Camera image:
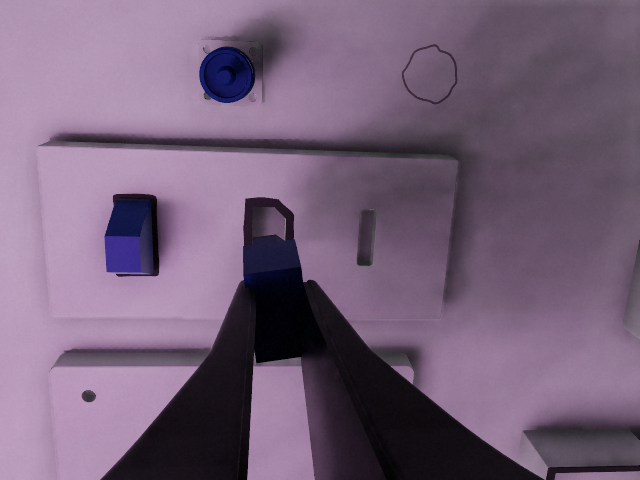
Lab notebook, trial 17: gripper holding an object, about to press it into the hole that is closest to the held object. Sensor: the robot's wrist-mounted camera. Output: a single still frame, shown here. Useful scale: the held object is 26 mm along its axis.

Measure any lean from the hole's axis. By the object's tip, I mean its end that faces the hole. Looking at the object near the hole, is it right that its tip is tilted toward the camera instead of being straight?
Yes
